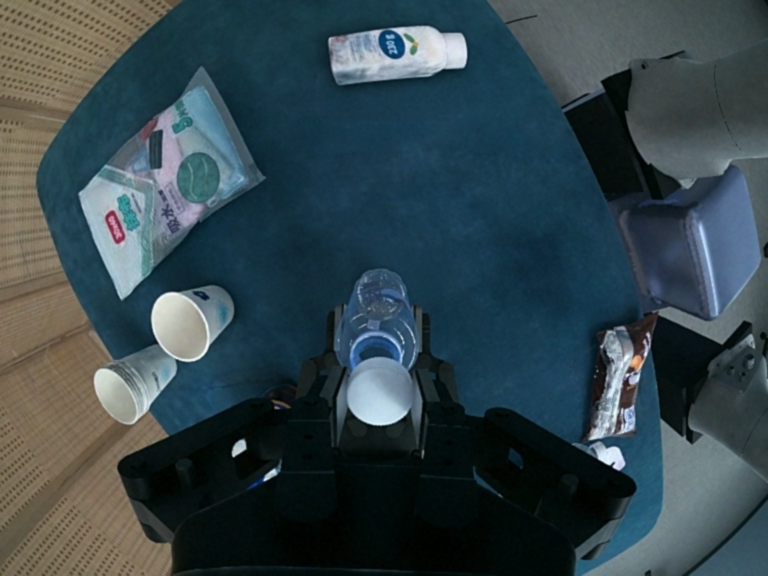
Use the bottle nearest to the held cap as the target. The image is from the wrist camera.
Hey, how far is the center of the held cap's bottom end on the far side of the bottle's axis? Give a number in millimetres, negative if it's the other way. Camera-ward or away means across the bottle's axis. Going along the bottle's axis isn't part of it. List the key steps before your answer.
Leading end at (380, 386), bottle at (375, 366)
Gap along the axis ≈ 29.2 mm
Pushed straight on, it lands at (380, 361)
Its miss has a component of 4.8 px toward the camera
Scale that way ≈ 1.57 px/mm
Offset = 4.8 / 1.57 = 3.1 mm
Final answer: -3.1

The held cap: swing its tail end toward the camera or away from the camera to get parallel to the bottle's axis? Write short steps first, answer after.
If it were straight, the held cap would be seen about 29° from end-on
It's seen about 25° from end-on
Its tail end leans 29 - 25 = 4° toward the camera, so its leading end points away from the camera
Final answer: Away
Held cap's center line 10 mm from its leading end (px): (379, 395)
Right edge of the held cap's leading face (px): (412, 388)
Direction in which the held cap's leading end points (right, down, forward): [0.01, -0.14, 0.99]
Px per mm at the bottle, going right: 1.8
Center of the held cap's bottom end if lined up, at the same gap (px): (373, 391)
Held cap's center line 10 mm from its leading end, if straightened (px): (379, 397)
